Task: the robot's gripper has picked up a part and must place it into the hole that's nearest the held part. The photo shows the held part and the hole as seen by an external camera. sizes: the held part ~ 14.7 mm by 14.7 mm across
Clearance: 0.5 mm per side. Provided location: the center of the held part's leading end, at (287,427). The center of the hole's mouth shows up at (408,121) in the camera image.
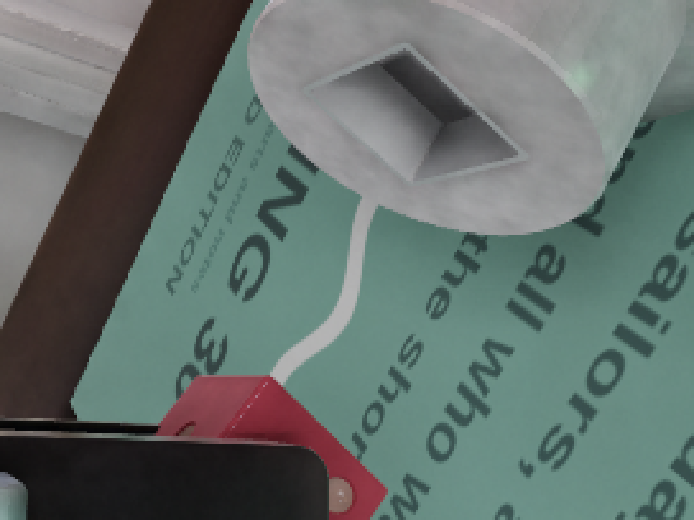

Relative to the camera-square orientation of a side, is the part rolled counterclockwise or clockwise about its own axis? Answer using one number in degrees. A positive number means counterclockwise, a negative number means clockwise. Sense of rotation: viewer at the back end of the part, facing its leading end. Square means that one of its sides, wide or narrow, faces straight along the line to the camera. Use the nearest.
-24

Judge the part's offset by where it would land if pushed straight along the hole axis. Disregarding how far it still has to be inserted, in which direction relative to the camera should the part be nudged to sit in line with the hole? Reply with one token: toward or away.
toward
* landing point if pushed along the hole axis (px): (449,152)

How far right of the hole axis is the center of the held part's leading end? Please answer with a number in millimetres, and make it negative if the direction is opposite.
5.1
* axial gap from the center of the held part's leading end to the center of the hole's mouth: 34.1 mm

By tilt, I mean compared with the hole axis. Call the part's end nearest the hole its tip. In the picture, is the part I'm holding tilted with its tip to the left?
No

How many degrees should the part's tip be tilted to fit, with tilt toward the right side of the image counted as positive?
-5°

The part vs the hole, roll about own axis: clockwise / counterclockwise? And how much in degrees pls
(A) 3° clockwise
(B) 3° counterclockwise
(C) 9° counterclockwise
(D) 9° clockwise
B
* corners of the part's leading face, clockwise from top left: (196,373), (270,372), (392,490), (301,474)
